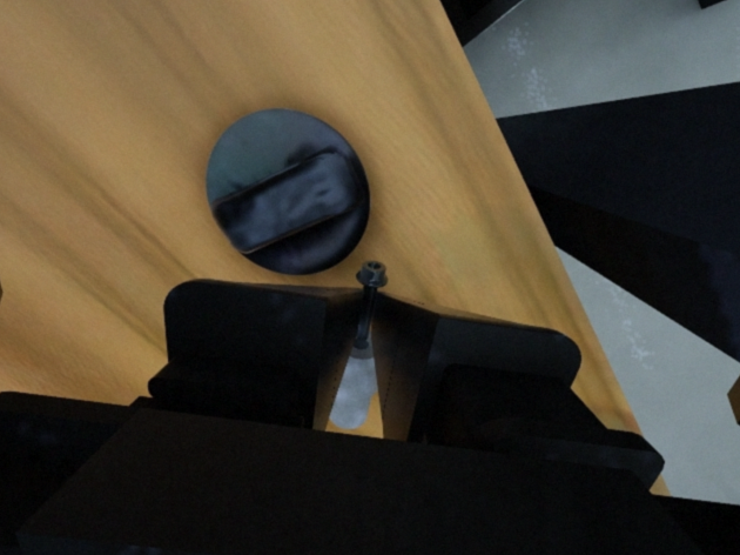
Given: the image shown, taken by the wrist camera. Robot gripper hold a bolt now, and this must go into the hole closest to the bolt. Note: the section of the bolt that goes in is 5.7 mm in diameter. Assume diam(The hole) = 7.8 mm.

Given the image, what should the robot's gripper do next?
Tilt the bolt's tail end 3 deg away from the camera, pivoting on its leading end. Shift the bolt 1.9 mm toward the camera. Then guide it straight in.
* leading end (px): (362, 336)
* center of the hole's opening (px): (360, 343)
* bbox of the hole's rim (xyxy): [351, 338, 368, 349]
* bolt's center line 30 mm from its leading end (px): (371, 279)
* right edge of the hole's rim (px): (368, 345)
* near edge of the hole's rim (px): (359, 349)
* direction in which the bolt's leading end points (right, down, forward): [-0.15, 0.87, 0.47]
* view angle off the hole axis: 51 deg
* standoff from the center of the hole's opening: 2.7 mm
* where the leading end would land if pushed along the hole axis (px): (361, 341)
